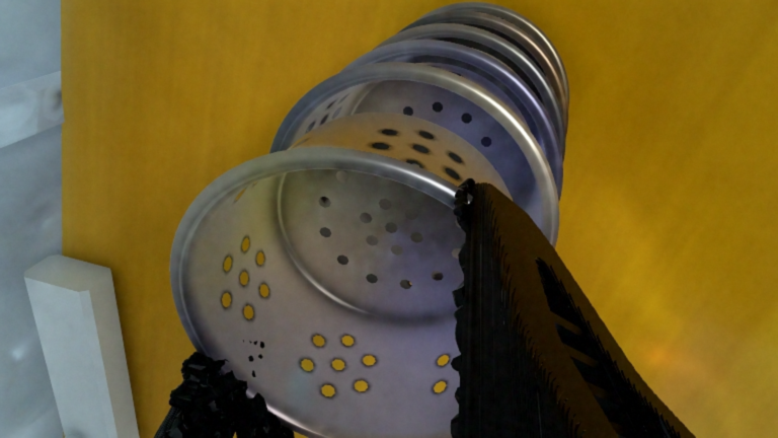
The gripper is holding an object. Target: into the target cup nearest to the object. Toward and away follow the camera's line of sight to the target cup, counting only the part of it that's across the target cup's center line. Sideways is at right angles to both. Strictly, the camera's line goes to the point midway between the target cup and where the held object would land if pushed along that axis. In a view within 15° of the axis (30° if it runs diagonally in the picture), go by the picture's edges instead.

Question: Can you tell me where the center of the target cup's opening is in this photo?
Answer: (401, 216)

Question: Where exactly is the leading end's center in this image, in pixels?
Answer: (391, 226)

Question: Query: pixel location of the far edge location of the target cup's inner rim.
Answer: (346, 307)

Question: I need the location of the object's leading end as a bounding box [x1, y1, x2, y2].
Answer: [274, 110, 517, 321]

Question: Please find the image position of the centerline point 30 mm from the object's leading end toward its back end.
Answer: (359, 308)

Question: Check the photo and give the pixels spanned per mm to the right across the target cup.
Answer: 4.1

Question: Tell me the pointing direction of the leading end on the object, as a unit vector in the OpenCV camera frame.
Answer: [0.22, -0.53, 0.82]

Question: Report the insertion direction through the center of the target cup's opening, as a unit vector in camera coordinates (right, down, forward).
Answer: [0.28, -0.44, 0.85]

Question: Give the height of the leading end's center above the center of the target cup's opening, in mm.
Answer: 5.5 mm

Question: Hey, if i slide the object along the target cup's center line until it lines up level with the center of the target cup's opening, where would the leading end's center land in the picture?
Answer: (397, 216)

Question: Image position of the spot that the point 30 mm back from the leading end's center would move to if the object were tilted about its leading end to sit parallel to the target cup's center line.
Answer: (348, 296)

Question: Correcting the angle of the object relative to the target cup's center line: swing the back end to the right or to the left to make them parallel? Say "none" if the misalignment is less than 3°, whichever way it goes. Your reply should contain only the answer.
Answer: Left

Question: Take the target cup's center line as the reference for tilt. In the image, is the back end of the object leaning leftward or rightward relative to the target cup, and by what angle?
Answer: Rightward, 6°

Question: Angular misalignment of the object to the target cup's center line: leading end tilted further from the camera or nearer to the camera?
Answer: Nearer

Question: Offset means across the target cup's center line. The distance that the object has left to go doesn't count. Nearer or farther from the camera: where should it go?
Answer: nearer

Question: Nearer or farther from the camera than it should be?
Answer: farther

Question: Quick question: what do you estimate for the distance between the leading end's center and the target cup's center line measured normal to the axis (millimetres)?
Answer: 1.0 mm
